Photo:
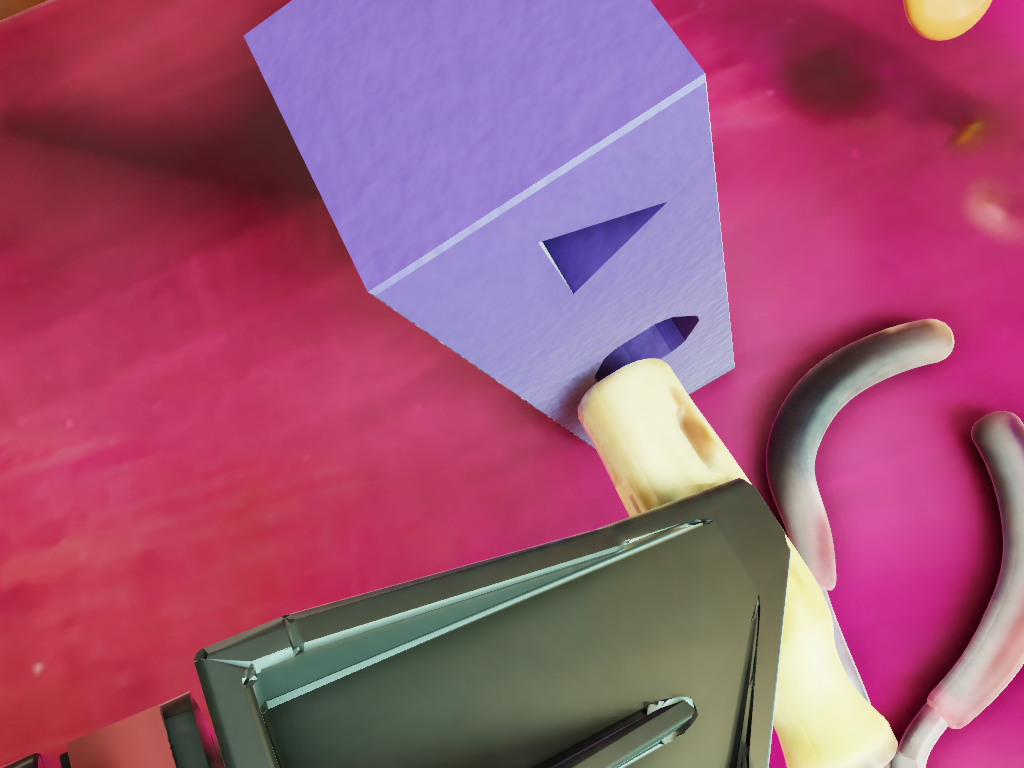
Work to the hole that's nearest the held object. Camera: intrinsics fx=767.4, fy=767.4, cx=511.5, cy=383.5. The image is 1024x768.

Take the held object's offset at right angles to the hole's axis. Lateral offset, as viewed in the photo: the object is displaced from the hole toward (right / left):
Left
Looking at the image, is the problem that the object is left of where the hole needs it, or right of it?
It's left of it.
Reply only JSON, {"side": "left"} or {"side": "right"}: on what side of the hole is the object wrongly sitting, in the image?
{"side": "left"}
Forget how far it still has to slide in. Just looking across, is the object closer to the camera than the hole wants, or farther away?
closer
